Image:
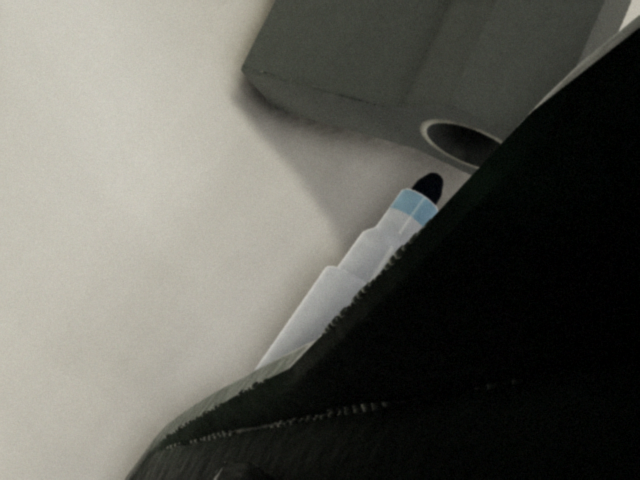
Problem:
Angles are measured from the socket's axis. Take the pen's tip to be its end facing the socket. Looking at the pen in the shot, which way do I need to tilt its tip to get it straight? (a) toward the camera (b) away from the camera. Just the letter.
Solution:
a
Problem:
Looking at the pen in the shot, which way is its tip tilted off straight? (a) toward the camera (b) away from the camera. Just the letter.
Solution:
b
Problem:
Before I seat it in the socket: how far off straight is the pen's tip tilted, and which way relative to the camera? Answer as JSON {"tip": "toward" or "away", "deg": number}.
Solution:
{"tip": "away", "deg": 5}
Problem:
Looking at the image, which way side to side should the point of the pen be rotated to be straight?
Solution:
Left
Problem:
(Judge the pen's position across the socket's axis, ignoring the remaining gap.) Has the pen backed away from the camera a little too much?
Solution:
Yes
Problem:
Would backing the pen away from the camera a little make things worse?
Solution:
Yes
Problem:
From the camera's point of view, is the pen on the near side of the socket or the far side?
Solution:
The far side.
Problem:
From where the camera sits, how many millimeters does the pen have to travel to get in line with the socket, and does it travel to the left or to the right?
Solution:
2 mm, to the right
